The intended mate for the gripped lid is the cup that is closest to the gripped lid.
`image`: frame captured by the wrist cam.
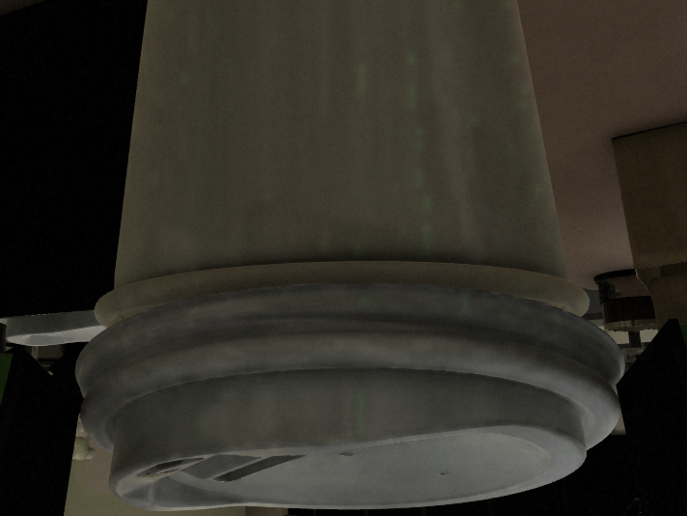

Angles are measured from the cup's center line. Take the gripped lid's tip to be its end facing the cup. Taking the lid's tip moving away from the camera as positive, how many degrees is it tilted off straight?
16°
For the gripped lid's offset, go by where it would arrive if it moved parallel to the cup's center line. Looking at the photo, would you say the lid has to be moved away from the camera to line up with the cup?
Yes
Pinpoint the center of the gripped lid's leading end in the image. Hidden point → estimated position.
(346, 394)
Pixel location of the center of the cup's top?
(340, 327)
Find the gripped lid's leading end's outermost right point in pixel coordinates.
(609, 391)
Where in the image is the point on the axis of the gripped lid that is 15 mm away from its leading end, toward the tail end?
(347, 482)
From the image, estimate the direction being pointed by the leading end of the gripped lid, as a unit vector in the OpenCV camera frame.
[0.00, -0.87, 0.50]
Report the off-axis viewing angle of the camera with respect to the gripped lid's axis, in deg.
73°
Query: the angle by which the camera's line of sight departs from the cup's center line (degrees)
84°
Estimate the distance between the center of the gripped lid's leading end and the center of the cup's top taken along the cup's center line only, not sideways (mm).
13 mm
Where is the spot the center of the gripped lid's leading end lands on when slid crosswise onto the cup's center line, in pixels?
(342, 395)
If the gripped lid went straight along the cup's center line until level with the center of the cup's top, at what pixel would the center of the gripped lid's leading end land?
(344, 323)
